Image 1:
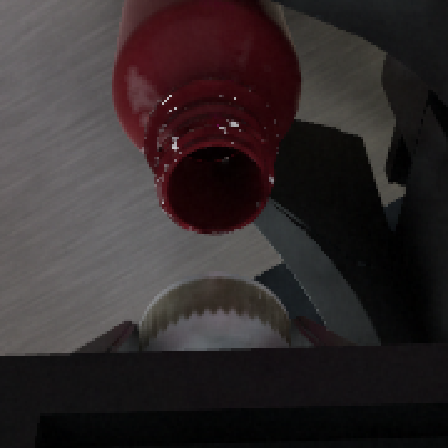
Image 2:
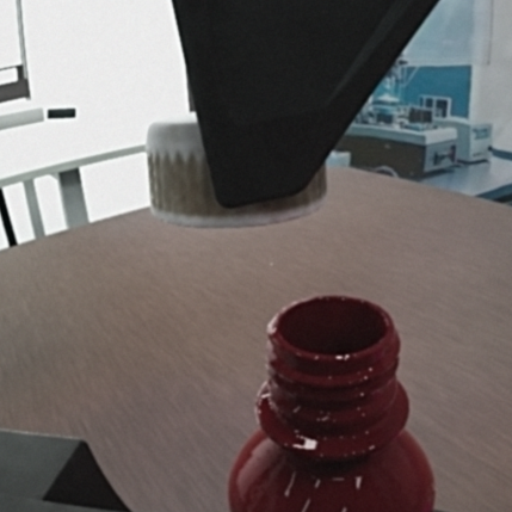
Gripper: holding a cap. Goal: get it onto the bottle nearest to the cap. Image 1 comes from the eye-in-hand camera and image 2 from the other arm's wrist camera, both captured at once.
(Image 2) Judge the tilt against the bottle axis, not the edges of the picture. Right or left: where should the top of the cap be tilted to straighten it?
left
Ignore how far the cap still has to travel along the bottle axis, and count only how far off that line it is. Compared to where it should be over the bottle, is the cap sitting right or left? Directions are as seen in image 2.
left
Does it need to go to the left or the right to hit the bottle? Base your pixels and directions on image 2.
right
